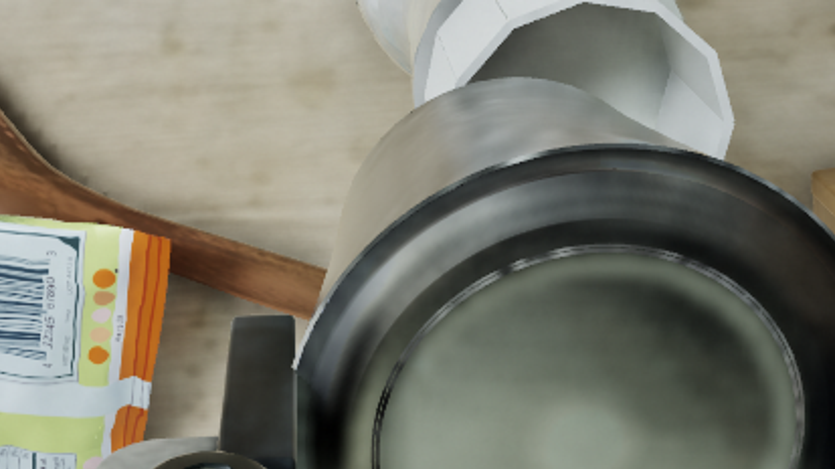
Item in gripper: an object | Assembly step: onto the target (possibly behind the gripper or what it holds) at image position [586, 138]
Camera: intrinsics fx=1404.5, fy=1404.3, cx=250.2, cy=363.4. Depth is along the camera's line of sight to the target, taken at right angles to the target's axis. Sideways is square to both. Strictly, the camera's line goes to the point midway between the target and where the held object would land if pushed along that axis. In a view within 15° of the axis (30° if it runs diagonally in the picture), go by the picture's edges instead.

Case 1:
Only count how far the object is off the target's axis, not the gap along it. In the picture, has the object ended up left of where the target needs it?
Yes

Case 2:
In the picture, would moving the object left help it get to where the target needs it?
No

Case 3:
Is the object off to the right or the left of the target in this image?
The left

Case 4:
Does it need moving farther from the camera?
No.
